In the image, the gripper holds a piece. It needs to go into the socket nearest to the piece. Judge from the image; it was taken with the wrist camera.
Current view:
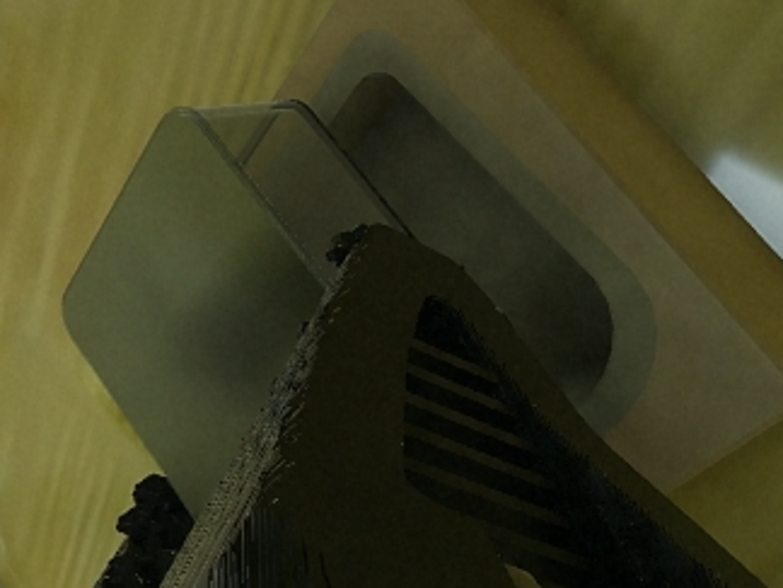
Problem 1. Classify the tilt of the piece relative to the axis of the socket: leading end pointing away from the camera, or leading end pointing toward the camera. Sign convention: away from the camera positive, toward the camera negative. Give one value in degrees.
1

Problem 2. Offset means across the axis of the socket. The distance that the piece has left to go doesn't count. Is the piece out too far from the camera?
Yes

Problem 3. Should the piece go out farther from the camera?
No
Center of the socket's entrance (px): (403,304)
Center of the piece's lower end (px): (322,331)
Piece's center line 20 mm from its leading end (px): (235,362)
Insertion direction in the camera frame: [0.66, -0.25, 0.71]
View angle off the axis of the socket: 38°
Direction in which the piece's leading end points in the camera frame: [0.64, -0.26, 0.72]
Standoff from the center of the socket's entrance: 12 mm
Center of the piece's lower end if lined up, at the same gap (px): (357,320)
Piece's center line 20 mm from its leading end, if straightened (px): (233,361)
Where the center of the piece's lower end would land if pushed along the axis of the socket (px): (368,315)
